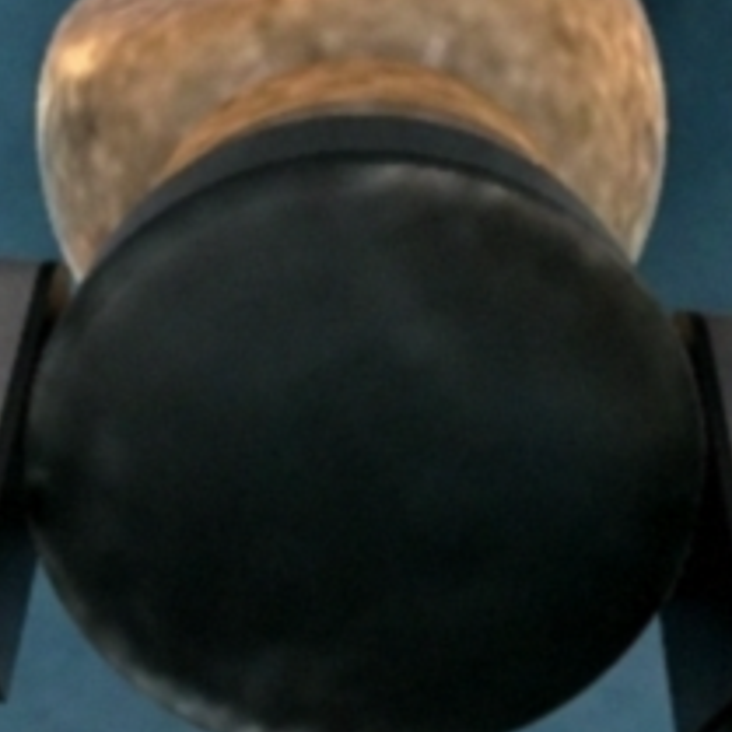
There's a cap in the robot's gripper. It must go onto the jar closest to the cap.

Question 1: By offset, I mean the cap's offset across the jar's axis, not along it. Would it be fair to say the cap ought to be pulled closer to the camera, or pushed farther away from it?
pulled
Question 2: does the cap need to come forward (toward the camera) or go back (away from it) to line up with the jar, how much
forward, 4.9 mm
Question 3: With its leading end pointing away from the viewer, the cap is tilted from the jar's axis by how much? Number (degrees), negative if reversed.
10
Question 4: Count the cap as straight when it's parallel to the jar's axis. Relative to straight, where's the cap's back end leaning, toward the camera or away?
It's leaning toward the camera.
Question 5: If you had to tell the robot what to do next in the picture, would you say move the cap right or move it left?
I'd say move it right.
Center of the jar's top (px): (363, 321)
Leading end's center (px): (359, 408)
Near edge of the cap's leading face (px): (341, 113)
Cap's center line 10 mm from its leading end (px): (362, 455)
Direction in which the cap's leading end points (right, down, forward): [0.00, -0.27, 0.96]
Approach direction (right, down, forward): [-0.01, -0.43, 0.90]
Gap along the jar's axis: 9.1 mm
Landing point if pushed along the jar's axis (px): (357, 358)
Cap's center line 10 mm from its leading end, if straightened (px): (363, 470)
